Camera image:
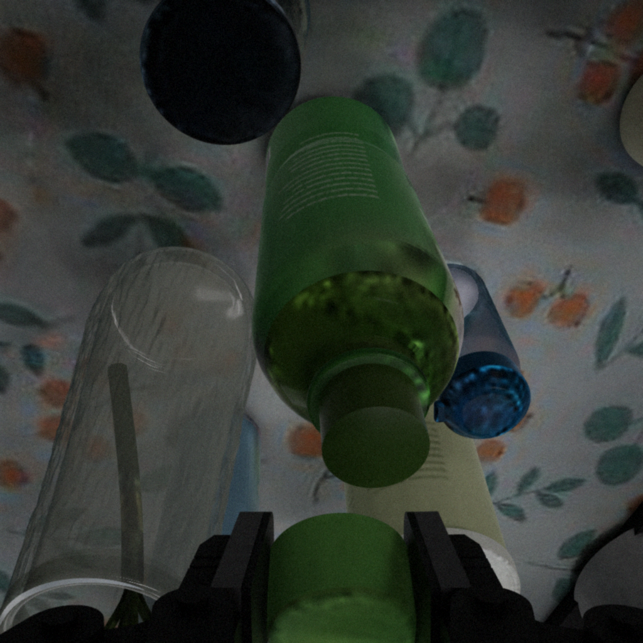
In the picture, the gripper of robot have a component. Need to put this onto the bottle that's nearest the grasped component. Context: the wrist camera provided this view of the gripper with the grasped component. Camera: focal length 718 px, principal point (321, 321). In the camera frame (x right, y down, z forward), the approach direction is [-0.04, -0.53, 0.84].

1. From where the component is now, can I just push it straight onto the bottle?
Not yet. Move the component 11 mm right and 3 mm towards the camera. Then push it straight on.
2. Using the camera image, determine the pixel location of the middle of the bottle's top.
(375, 449)
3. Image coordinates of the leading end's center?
(338, 559)
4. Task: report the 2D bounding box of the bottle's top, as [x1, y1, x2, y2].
[321, 406, 429, 488]
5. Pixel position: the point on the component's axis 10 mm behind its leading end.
(340, 601)
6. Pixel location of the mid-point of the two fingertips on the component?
(340, 569)
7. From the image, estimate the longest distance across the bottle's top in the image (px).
108
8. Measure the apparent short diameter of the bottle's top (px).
80
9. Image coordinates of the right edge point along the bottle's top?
(430, 443)
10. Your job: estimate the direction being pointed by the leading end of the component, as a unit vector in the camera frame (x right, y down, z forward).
[-0.03, -0.56, 0.83]
